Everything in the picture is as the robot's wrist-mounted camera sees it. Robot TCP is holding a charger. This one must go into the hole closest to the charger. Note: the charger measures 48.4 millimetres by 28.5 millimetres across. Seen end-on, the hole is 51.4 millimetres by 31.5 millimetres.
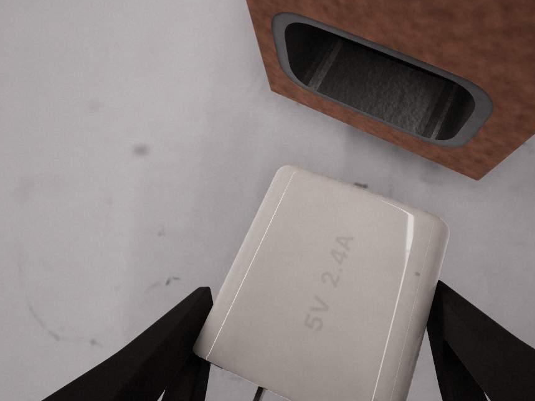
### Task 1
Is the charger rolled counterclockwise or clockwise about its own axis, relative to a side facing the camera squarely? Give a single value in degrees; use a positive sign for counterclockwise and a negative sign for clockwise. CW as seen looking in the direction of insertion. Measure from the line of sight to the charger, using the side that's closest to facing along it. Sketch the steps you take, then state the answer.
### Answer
Across its leading end, its midline runs from (282,176) to (443,234)
Square to the camera, that would run from (281,175) to (442,235)
So it's rolled about 2° counterclockwise
So: 2
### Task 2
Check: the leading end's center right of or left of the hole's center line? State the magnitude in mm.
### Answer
11.5 mm right
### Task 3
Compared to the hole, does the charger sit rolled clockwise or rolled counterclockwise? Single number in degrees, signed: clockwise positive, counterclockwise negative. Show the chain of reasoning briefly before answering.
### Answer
Across its leading end, its midline runs from (282,176) to (443,234)
Matched to the hole, that would run from (281,175) to (442,235)
So it's rolled about 2° counterclockwise
So: -2
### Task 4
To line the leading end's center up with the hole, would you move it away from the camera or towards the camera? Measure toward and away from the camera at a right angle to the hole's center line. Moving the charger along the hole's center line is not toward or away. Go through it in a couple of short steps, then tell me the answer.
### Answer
Leading end at (359,204), hole at (371,86)
Gap along the axis ≈ 26.5 mm
Pushed straight in, it lands at (396,127)
Its miss has a component of 26.8 px away from the camera
Scale that way ≈ 1.69 px/mm
Offset = 26.8 / 1.69 = 15.9 mm
So: towards
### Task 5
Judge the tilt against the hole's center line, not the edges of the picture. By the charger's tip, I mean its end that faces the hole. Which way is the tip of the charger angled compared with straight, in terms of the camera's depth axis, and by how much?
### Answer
Away from the camera, 6°
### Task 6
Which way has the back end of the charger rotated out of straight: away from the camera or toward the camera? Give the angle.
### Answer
Toward the camera, 6°
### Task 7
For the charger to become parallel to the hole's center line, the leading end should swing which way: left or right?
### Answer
right
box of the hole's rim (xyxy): [285, 22, 474, 139]
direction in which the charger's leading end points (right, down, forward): [0.37, -0.84, 0.40]
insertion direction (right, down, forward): [0.45, -0.84, 0.29]
